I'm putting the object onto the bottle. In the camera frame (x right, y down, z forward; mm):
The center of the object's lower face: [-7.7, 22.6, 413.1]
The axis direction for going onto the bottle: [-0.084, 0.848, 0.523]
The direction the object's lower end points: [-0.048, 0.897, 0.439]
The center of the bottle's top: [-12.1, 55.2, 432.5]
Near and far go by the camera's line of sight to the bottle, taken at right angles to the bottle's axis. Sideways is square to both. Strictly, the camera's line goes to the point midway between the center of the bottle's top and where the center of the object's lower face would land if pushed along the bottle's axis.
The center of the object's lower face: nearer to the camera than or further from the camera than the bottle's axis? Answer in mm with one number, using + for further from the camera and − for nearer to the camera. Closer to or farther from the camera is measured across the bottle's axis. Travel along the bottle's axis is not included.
1

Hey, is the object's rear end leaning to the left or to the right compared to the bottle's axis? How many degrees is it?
2 degrees left

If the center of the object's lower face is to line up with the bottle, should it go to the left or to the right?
Left

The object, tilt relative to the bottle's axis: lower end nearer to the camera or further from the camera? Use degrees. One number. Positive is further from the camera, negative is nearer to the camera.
-5
